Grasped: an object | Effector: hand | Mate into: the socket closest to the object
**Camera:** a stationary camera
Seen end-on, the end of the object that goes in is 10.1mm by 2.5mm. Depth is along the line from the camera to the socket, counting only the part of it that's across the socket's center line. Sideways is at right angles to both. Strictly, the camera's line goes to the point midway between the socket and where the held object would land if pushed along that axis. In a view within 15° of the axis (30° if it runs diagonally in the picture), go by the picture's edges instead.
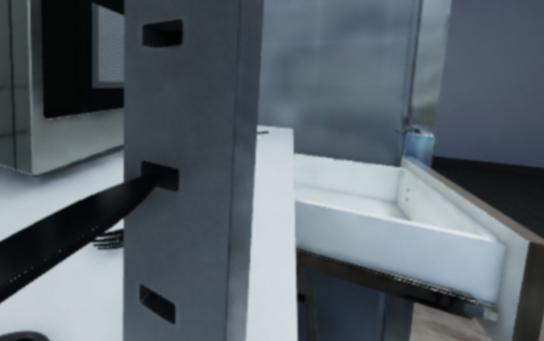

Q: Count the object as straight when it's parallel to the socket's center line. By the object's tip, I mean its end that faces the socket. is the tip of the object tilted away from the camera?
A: yes
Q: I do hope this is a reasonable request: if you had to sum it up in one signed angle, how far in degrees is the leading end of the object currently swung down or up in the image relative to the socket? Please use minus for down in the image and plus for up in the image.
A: +3°
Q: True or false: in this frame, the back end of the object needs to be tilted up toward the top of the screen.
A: True
